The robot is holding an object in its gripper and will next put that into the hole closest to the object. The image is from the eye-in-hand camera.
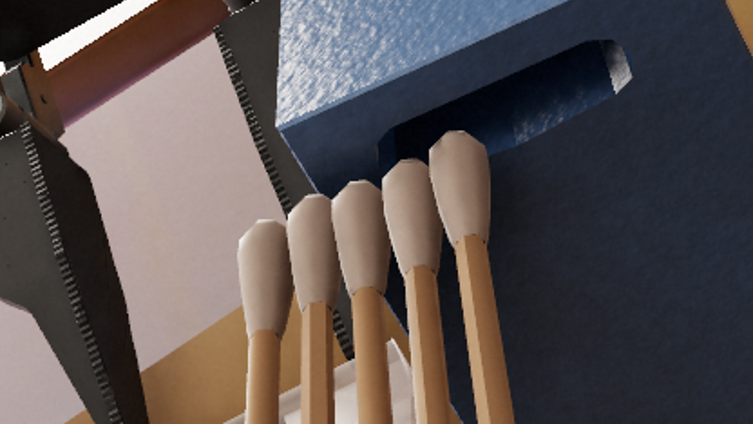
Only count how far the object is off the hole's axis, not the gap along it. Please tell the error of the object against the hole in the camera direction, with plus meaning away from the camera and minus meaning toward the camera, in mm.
+3.2 mm

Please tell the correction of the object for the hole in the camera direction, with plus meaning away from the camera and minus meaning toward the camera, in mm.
-3.2 mm

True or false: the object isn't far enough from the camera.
False

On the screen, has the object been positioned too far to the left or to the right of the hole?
It has been positioned too far to the left.
